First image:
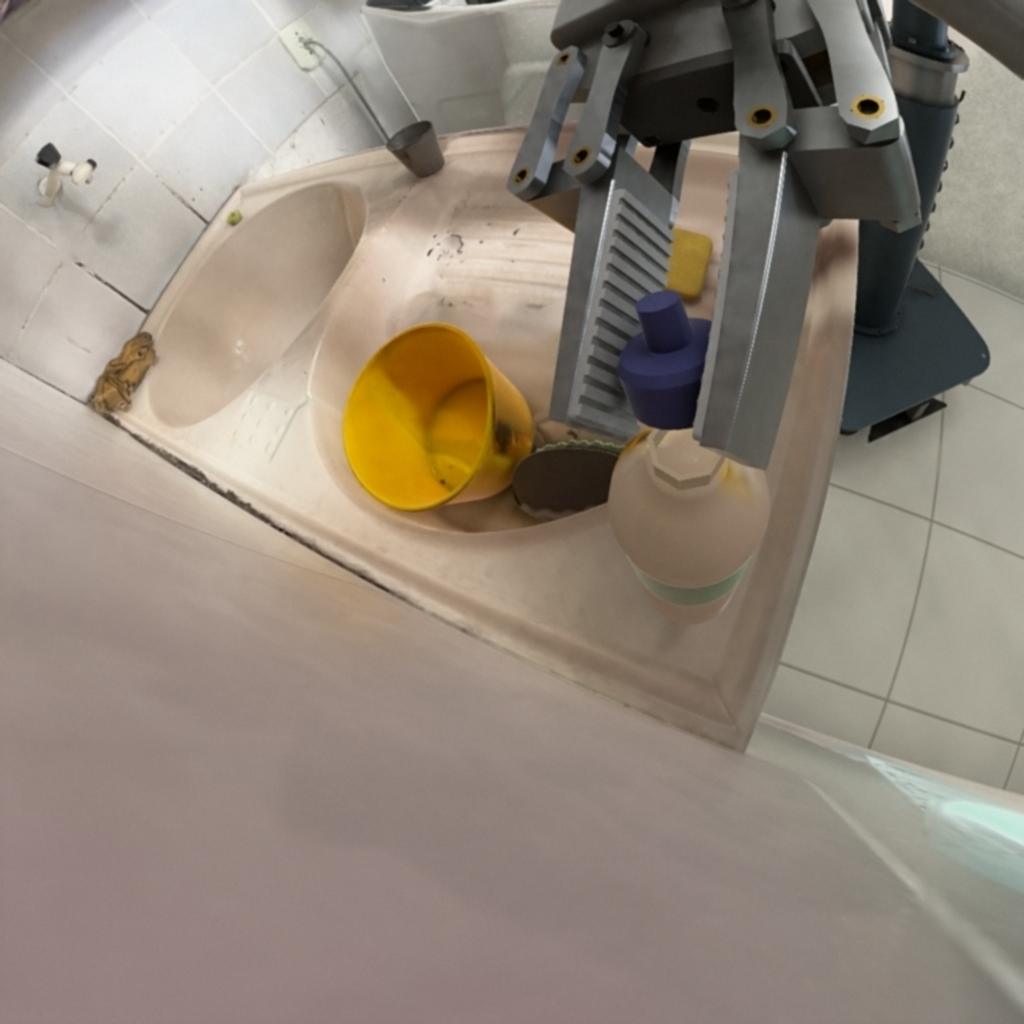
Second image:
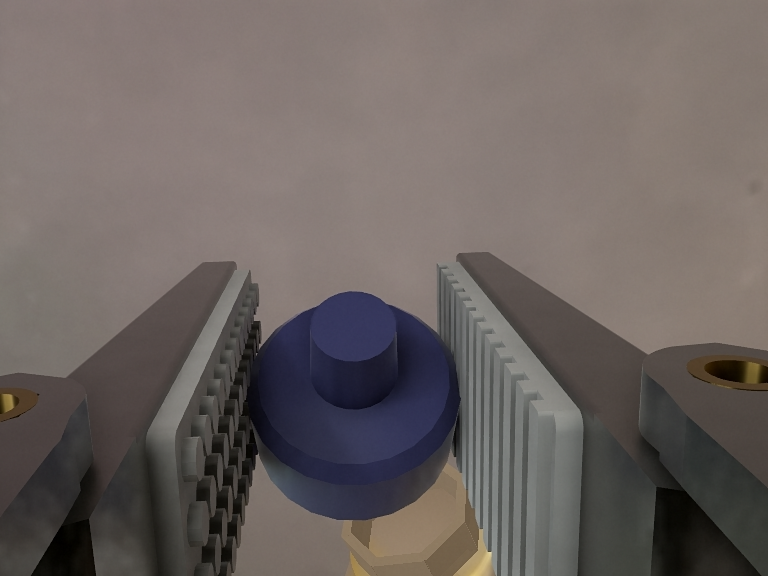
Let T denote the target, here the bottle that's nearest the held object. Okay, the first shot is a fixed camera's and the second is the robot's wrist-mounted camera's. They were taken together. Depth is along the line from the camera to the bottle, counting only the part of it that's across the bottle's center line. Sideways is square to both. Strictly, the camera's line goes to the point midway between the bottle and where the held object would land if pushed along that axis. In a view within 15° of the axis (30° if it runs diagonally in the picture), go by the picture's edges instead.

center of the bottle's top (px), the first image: (685, 443)
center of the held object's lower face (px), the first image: (686, 392)
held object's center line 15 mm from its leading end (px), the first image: (667, 331)
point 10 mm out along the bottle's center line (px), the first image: (684, 424)
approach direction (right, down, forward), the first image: [0.34, 0.30, 0.89]
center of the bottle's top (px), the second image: (404, 506)
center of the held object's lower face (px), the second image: (354, 425)
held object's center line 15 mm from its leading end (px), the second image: (353, 361)
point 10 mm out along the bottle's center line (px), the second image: (380, 462)
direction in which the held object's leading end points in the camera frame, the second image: [-0.02, 0.62, 0.79]
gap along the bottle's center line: 20.3 mm
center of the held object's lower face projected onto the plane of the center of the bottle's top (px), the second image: (406, 520)
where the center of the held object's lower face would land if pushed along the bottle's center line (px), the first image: (689, 434)
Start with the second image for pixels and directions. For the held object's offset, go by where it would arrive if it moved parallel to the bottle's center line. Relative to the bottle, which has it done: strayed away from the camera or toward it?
toward
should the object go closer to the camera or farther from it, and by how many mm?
farther from the camera, 2.4 mm
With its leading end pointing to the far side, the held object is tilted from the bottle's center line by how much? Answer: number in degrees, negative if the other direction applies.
23
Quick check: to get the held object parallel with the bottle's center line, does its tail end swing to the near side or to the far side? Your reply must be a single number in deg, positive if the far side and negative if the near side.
23
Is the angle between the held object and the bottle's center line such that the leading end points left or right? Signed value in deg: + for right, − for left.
-13
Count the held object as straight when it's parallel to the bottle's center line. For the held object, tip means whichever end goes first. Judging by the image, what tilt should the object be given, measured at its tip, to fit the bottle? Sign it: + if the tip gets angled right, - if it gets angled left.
13°
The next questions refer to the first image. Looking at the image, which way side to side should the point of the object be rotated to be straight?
Left
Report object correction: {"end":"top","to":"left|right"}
{"end":"top","to":"right"}
